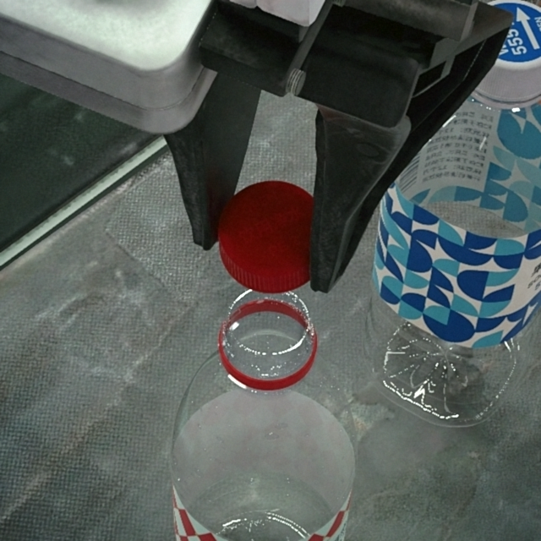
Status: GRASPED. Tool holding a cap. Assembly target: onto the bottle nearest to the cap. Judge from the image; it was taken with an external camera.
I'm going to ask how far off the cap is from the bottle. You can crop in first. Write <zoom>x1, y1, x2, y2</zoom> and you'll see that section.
<zoom>160, 180, 410, 430</zoom>
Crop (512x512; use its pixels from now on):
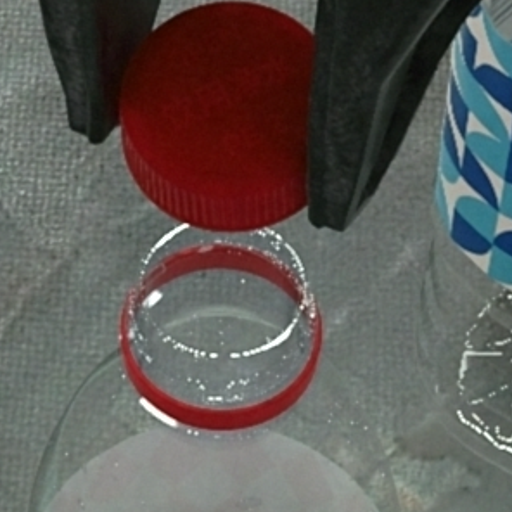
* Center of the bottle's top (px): [223, 285]
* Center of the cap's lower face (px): [232, 132]
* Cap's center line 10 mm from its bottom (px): [229, 96]
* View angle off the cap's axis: 27°
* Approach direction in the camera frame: [-0.02, 0.57, 0.82]
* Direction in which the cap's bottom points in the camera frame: [0.05, 0.44, 0.90]
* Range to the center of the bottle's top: 44.8 cm
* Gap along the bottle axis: 33.9 mm
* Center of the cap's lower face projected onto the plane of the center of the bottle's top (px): [226, 276]
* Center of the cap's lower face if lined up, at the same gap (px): [229, 142]
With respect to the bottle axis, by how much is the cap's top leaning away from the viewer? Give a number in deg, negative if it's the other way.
-9
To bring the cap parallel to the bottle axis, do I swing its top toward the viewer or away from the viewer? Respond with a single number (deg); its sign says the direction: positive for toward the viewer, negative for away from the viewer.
-9
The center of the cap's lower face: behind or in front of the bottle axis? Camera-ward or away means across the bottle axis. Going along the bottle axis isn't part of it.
Behind
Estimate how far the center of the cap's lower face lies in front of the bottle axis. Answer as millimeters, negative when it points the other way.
-1.6
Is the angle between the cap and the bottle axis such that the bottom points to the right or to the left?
Right
